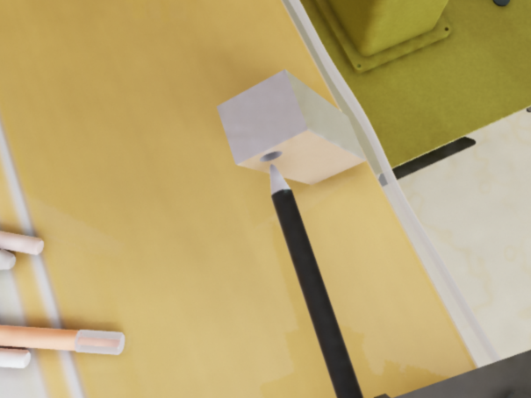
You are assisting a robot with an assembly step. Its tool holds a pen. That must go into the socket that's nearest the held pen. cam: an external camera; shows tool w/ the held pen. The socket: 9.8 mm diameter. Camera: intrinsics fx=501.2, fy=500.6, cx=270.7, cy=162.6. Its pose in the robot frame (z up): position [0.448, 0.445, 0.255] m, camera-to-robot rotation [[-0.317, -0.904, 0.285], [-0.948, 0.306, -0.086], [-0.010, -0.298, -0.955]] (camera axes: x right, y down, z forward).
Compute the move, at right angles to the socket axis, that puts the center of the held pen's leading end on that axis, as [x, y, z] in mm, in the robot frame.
[0.0, -0.1, 8.3]

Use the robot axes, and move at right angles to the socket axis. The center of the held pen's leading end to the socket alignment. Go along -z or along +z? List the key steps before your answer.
Move right ≈ 0.9 mm, along [0.00, -1.00, 0.09]
Move to the far side ≈ -8.3 mm, along [0.00, -0.09, -1.00]
z: 0.9 × 0.09 + -8.3 × -1.0 = 8.4 mm
Final answer: +z

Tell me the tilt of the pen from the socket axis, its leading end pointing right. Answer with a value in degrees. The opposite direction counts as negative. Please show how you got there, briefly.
Leading end at [271, 164]
50 mm back along its center line: [310, 279]
If it were straight, that would be at [312, 280]
The difference has a component of 1.4 px left
At about 2.58 px/mm, that's 1.4 / 2.58 = 0.5 mm
Its back end leans asin(0.5 / 50) = 1° that way, so its leading end points right
Final answer: +1

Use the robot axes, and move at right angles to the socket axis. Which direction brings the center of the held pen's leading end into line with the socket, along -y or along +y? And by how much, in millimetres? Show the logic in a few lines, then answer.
Move right ≈ 0.9 mm, along [0.00, -1.00, 0.09]
Move to the far side ≈ -8.3 mm, along [0.00, -0.09, -1.00]
y: 0.9 × -1.0 + -8.3 × -0.09 = -0.2 mm
Final answer: -y, 0.2 mm

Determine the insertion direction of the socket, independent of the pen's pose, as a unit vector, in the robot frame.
[1.00, 0.00, 0.00]

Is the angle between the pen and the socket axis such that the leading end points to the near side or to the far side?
far side

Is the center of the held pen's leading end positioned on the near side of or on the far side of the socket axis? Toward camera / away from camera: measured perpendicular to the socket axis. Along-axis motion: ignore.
far side

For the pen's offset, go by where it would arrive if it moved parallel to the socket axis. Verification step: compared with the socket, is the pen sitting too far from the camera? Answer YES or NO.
YES

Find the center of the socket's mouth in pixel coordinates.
[271, 156]

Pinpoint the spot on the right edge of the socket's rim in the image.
[282, 152]

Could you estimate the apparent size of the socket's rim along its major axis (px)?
24 px

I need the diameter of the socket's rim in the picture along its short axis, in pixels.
7 px

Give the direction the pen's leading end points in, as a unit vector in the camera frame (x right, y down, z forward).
[-0.30, -0.89, 0.35]

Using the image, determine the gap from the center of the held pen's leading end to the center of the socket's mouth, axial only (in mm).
0.7 mm

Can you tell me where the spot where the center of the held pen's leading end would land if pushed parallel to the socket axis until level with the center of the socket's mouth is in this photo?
[270, 162]

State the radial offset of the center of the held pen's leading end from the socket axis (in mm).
8.3 mm

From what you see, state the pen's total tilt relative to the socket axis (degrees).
4°
